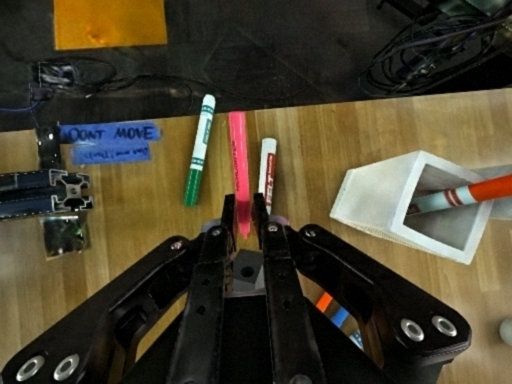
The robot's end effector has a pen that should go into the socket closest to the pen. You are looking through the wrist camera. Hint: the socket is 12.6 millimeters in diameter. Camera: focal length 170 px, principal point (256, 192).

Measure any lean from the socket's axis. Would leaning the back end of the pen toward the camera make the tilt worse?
Yes
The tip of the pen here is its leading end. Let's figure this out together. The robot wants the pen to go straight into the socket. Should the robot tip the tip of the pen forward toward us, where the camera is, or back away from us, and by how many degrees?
Forward toward us, 9 degrees.
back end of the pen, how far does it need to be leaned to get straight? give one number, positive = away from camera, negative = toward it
+9°
